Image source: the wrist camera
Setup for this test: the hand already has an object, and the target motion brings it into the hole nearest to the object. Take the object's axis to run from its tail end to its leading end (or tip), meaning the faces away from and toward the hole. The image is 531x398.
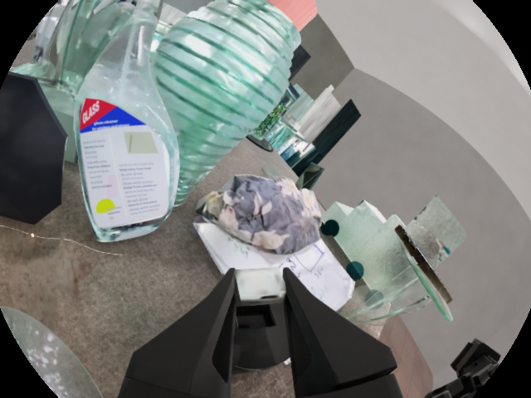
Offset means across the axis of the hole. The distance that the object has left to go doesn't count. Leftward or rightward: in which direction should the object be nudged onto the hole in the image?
Leftward
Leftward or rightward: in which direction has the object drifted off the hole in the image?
Rightward
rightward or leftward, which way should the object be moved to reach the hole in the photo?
leftward
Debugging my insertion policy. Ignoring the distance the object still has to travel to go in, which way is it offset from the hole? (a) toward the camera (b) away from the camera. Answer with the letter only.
b
